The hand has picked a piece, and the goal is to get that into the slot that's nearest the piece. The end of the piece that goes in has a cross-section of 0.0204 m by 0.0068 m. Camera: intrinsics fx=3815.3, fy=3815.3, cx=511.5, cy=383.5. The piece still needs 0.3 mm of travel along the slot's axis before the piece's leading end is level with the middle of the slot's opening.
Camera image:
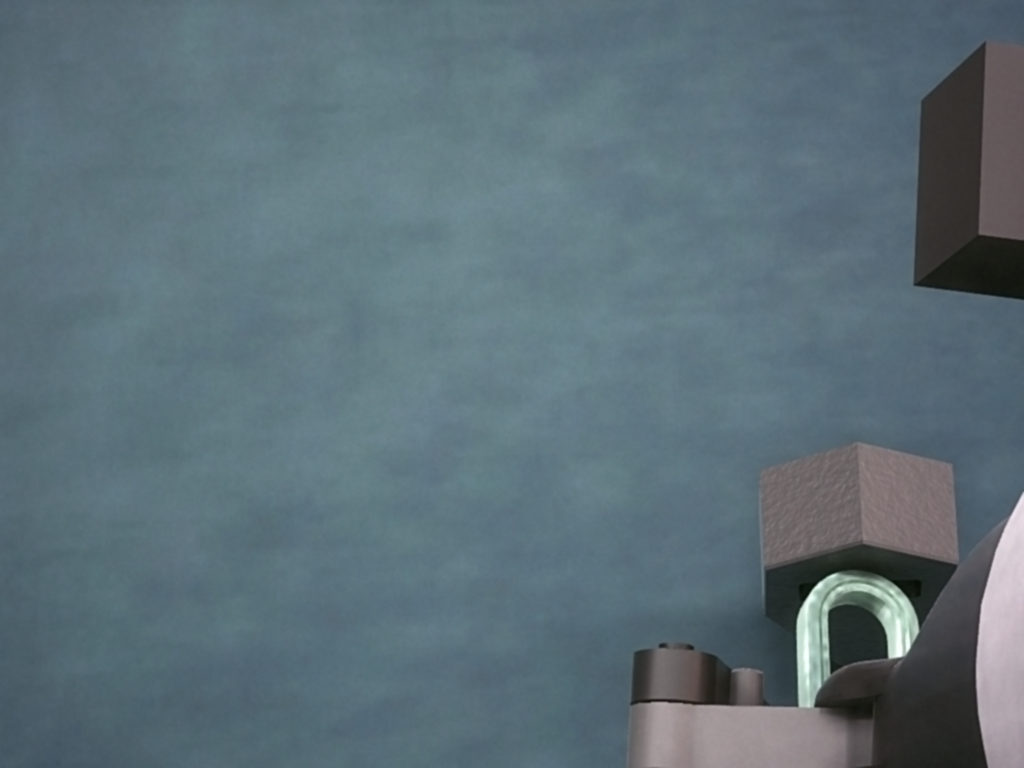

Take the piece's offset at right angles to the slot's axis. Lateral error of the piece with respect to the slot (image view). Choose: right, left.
Left
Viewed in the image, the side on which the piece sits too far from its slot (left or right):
Left
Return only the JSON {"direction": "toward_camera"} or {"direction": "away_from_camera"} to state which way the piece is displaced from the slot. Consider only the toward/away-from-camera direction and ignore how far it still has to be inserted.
{"direction": "toward_camera"}
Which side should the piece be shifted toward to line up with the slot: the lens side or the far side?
the far side
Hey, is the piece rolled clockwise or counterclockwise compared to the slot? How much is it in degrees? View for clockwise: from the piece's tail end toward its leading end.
Clockwise, 16 degrees
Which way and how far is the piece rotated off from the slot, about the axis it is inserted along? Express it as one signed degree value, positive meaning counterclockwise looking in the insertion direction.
-16°
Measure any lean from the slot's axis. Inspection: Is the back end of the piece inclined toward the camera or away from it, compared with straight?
The back end is inclined 2° toward the camera.
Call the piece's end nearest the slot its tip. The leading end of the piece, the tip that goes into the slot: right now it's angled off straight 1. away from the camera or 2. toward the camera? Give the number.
1
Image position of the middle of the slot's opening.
[860, 590]
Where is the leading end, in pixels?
[855, 577]
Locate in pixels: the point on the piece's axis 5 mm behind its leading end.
[856, 603]
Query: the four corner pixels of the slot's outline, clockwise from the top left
[799, 583], [922, 579], [920, 597], [798, 601]
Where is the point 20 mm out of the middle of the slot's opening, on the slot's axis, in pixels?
[866, 697]
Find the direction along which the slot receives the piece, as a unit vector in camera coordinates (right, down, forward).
[-0.01, -0.88, 0.47]
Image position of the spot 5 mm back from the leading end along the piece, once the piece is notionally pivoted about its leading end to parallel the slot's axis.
[856, 603]
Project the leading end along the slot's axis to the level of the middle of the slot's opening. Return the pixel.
[855, 575]
